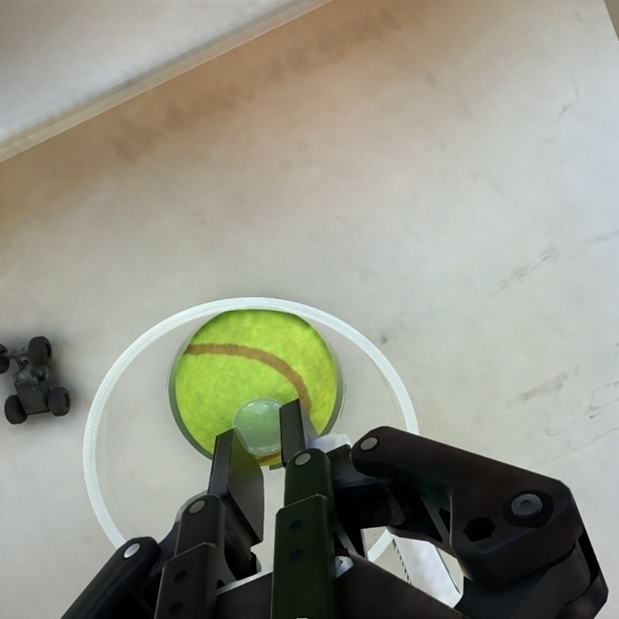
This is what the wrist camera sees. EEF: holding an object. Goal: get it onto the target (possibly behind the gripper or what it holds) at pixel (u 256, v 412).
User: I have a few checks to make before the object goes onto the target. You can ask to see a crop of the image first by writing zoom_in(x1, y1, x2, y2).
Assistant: zoom_in(210, 370, 310, 470)
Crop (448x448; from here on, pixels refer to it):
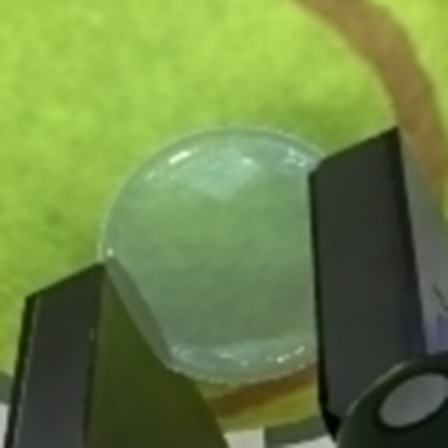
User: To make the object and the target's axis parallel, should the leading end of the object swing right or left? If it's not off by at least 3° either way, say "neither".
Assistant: neither
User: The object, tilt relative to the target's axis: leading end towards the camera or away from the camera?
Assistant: towards
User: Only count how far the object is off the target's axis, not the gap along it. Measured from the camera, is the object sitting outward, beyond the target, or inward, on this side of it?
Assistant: Outward
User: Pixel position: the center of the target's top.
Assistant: (205,190)
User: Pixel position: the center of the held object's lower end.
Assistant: (238,237)
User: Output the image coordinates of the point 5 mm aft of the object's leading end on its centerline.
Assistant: (237,268)
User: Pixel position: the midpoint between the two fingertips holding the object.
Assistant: (275,312)
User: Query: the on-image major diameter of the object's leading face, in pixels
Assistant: 261
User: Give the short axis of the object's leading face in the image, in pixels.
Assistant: 235
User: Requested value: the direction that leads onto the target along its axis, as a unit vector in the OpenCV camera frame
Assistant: [-0.08, -0.18, 0.98]
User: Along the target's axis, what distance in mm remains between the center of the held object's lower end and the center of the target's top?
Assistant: 6 mm
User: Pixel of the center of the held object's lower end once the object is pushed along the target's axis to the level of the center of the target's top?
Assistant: (238,210)
